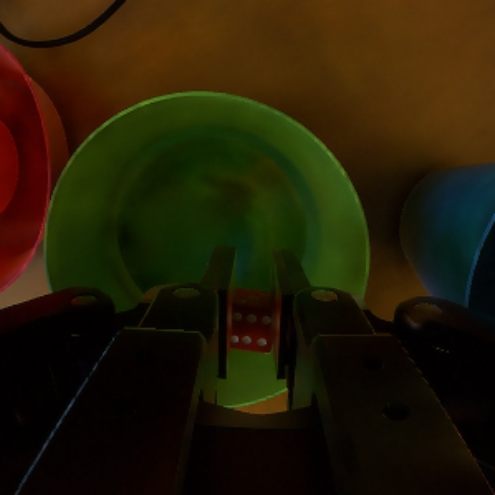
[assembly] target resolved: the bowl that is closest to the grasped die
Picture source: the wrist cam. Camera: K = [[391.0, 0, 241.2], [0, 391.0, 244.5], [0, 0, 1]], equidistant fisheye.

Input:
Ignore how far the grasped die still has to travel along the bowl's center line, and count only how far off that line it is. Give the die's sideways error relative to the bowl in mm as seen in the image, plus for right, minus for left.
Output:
+19.1 mm

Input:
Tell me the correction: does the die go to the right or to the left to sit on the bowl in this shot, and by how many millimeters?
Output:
To the left, 19.1 millimeters

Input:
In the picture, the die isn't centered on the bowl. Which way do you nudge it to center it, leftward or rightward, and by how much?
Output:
Leftward, 19.1 mm

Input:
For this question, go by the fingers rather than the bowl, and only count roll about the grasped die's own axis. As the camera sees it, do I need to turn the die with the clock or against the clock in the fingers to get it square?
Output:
against

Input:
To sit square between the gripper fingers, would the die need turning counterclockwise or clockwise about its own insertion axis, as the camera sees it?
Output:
Counterclockwise

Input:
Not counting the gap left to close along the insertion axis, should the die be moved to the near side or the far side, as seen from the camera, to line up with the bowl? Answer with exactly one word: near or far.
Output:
near

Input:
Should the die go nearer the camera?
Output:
Yes
